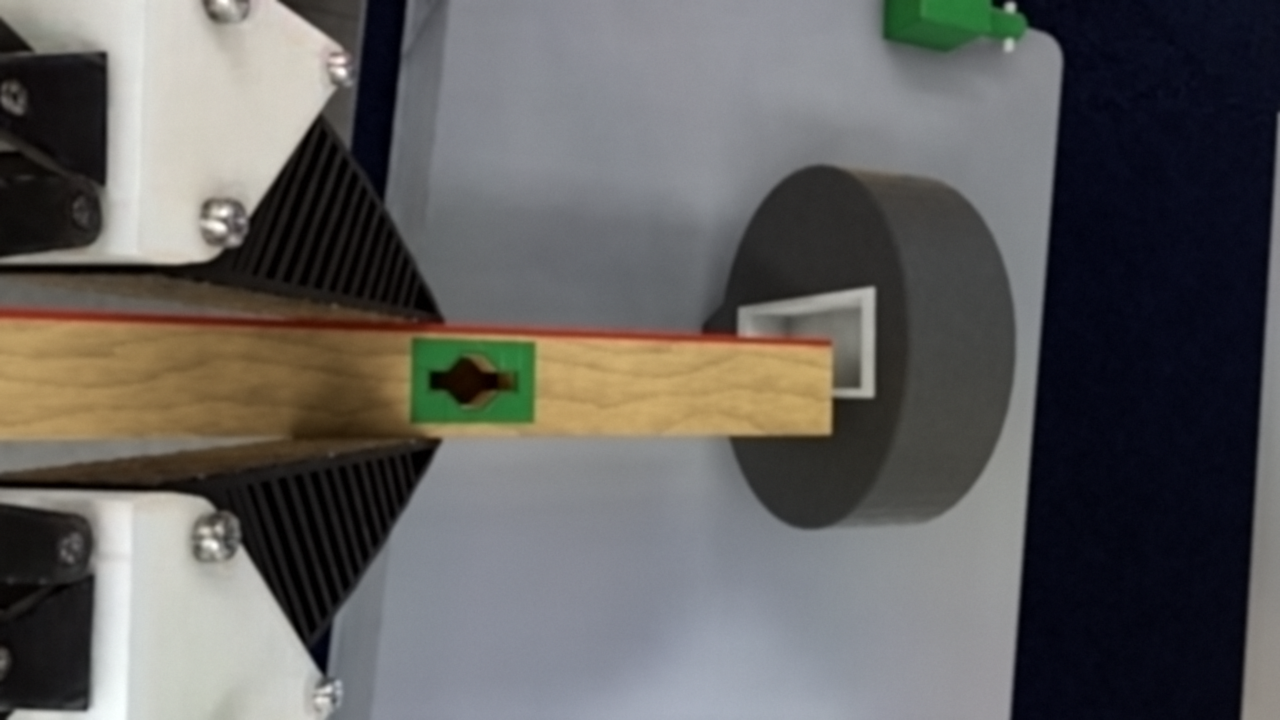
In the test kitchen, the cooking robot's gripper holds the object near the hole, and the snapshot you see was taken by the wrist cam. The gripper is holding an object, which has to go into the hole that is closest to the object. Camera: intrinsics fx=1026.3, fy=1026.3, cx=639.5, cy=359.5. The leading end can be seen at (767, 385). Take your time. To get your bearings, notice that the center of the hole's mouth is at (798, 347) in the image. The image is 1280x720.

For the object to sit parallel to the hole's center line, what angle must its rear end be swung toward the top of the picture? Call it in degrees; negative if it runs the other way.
0
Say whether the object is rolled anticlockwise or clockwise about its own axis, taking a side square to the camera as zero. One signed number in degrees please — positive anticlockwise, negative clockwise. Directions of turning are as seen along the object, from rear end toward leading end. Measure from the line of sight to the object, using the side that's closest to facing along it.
0
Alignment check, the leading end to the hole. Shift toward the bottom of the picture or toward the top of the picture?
Up
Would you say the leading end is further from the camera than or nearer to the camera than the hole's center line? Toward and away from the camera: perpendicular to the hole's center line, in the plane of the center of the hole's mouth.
Nearer
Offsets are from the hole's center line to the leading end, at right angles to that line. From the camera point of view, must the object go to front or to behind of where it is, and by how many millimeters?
To behind, 10.3 mm
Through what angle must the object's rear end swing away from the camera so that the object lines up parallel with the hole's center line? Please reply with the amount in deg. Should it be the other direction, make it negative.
1
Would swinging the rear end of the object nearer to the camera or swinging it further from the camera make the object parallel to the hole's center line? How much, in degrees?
Further, 1°
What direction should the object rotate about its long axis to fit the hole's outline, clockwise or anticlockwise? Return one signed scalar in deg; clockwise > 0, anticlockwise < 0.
-1
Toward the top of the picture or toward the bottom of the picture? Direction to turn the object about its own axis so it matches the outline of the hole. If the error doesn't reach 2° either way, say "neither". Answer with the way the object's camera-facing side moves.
neither
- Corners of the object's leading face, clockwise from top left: (714, 345), (832, 339), (831, 434), (713, 422)
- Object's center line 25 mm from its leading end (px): (693, 384)
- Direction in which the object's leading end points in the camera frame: [0.92, 0.02, 0.40]
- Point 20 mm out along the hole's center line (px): (742, 345)
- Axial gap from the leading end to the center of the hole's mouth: 16.8 mm
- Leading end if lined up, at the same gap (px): (752, 345)
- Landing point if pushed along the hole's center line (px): (814, 386)
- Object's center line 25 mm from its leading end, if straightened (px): (693, 384)
